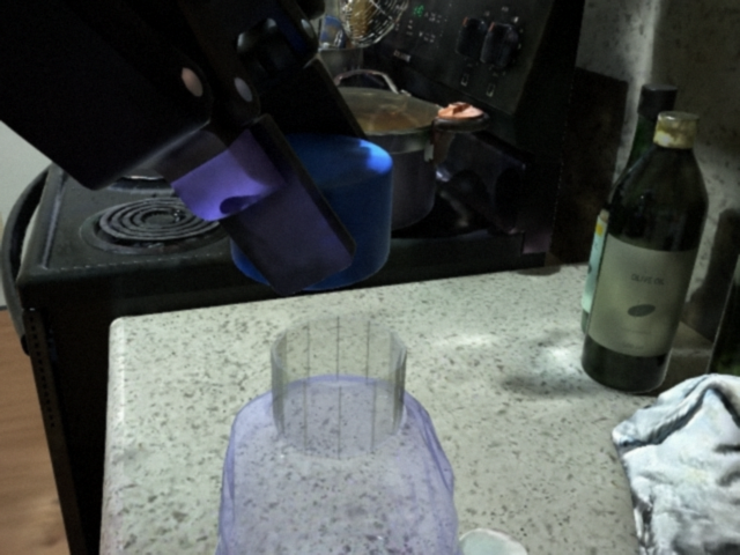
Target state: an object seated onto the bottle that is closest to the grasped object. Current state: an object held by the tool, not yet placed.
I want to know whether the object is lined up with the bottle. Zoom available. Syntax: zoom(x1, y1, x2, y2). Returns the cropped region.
zoom(110, 110, 490, 490)
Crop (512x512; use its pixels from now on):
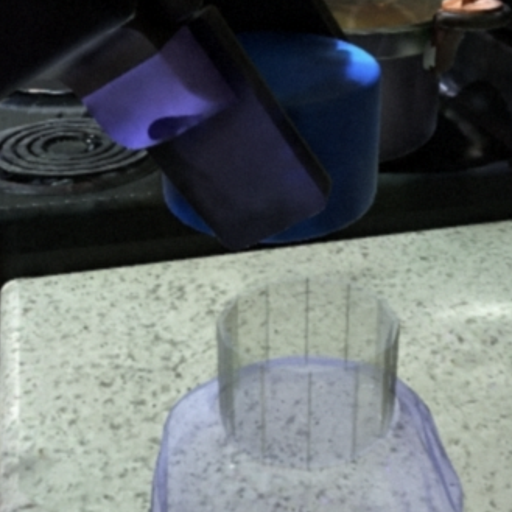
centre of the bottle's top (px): (308, 320)
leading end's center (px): (270, 192)
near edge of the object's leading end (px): (268, 246)
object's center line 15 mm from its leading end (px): (269, 123)
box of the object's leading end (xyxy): [163, 148, 374, 246]
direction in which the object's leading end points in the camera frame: [-0.03, 0.87, 0.50]
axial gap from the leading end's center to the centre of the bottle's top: 22 mm
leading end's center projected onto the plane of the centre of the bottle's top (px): (271, 289)

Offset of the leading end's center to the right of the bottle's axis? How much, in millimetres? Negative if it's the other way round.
-8

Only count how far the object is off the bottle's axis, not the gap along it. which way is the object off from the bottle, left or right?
left

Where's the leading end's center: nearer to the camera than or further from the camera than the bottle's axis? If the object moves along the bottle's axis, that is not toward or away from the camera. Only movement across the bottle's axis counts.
further

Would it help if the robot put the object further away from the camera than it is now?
No

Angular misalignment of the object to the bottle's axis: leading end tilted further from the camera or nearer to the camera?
further

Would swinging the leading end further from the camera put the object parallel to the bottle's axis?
no

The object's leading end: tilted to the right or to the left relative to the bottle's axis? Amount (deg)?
0.4° right
